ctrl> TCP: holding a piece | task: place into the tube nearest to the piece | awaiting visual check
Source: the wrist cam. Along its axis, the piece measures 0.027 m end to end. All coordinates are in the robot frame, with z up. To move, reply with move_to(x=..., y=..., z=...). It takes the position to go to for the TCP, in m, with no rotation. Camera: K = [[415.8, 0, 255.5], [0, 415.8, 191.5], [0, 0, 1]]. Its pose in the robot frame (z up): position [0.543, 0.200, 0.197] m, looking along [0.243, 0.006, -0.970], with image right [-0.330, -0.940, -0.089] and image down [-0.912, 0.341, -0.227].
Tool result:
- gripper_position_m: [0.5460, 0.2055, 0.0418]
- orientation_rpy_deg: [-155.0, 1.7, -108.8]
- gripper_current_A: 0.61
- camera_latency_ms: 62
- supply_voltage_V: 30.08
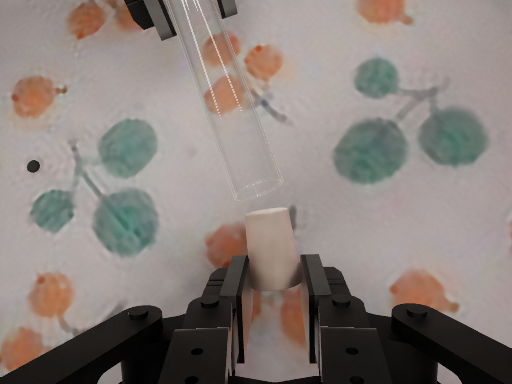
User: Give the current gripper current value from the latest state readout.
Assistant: 0.61 A
